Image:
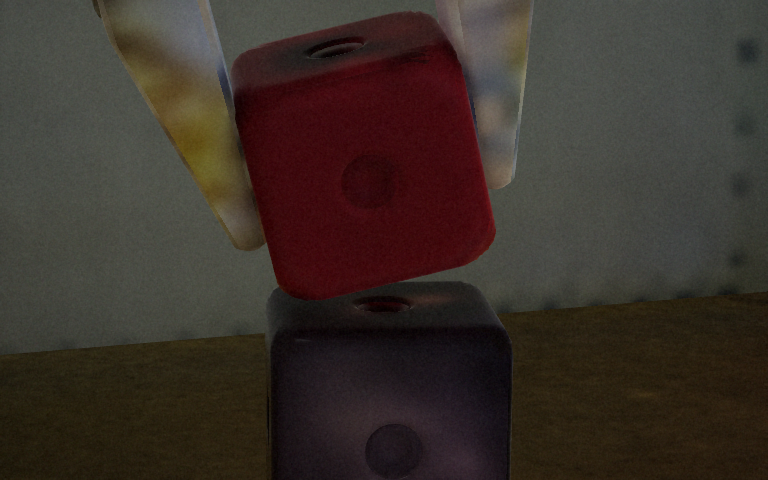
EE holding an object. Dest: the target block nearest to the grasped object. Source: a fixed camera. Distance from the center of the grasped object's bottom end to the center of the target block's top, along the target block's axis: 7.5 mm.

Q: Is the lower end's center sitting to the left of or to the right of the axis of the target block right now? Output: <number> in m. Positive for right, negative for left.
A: 0.0003
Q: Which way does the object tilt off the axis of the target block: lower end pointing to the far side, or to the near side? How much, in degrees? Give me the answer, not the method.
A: Far side, 8°
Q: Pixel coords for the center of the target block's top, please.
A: x=381, y=302
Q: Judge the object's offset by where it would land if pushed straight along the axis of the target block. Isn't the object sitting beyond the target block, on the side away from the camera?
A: Yes
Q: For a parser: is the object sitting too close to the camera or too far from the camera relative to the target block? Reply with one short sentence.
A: It is too far from the camera.
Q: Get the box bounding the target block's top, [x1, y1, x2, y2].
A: [268, 274, 507, 333]
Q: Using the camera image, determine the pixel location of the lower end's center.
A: x=383, y=251
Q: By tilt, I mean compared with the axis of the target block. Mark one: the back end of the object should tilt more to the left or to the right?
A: right
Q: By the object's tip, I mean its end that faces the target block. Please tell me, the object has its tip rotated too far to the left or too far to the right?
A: Too far to the right.
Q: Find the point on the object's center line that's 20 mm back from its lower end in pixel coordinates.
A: x=355, y=129
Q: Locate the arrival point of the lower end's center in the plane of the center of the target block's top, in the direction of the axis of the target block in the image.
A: x=383, y=299
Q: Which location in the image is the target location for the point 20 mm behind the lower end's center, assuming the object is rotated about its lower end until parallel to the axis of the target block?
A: x=382, y=122
